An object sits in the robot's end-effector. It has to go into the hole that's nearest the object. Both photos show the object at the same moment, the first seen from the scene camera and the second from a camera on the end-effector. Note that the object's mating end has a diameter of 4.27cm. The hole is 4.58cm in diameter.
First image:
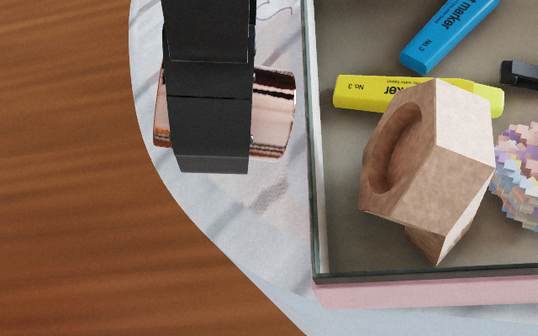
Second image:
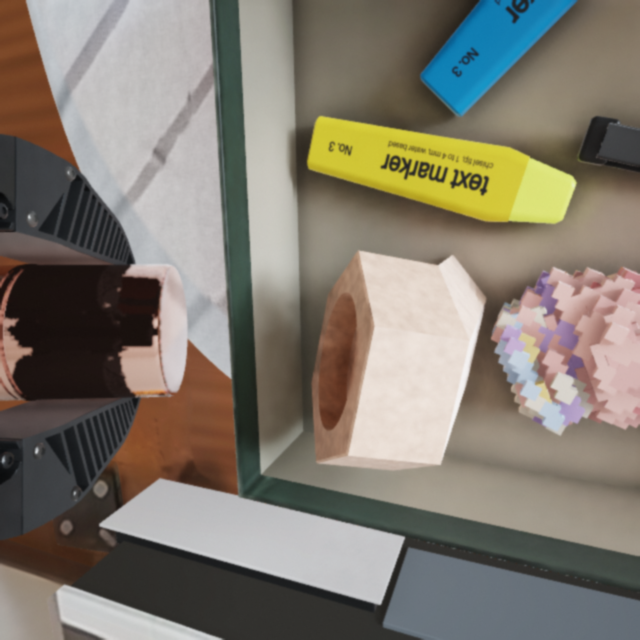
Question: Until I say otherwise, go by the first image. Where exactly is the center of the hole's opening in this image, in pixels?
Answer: [393, 147]

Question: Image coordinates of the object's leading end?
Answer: [283, 117]

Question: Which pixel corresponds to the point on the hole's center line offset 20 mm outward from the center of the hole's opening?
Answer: [354, 133]

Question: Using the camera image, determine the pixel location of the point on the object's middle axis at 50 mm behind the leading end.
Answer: [175, 100]

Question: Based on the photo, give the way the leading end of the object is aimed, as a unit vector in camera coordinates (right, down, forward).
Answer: [0.97, 0.13, 0.20]

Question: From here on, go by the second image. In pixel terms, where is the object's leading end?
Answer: [175, 330]

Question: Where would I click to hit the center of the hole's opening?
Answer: [335, 360]

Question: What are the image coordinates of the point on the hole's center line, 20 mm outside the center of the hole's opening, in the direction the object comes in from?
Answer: [276, 352]

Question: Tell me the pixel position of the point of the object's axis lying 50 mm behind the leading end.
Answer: [16, 332]

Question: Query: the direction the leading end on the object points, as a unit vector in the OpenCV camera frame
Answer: [1.00, -0.01, 0.07]

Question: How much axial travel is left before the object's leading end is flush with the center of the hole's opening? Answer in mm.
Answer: 52.7 mm

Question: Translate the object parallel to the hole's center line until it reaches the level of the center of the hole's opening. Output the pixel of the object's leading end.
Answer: [331, 352]

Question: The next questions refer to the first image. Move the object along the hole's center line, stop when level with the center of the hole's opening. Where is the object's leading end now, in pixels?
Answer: [383, 155]

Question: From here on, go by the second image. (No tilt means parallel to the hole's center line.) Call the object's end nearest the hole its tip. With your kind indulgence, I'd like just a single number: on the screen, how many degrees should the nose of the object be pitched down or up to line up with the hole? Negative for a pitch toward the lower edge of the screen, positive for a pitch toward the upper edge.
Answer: -9°

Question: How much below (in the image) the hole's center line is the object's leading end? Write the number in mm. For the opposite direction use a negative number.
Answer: -2.5

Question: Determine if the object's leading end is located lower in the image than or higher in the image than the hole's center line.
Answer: higher

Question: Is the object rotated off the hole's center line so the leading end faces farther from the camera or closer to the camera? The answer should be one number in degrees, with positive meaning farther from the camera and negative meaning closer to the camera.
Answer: -8

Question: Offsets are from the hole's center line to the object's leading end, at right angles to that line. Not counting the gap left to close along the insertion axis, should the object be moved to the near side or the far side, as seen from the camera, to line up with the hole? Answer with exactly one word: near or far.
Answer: near

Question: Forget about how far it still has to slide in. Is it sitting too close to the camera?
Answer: No
